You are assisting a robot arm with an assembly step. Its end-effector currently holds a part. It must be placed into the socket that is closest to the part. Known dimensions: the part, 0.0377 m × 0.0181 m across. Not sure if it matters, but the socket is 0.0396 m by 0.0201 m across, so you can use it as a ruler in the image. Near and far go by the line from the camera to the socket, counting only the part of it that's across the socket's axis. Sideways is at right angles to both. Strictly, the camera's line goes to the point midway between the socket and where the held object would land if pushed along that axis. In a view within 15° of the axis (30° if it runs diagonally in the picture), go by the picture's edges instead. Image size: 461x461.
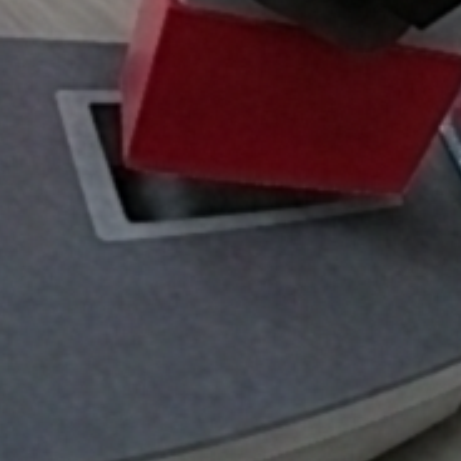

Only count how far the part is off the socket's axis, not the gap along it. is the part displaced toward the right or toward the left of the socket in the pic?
toward the right

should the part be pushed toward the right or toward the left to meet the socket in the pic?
toward the left

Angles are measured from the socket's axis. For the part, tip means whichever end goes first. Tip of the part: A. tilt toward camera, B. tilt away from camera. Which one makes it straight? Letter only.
B

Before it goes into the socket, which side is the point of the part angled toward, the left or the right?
It's angled toward the right.

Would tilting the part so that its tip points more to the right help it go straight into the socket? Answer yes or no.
no

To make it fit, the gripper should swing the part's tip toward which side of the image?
Left

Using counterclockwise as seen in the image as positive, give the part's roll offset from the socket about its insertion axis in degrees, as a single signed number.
-16

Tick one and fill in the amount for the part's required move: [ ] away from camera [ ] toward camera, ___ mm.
Away from camera, 1.2 mm
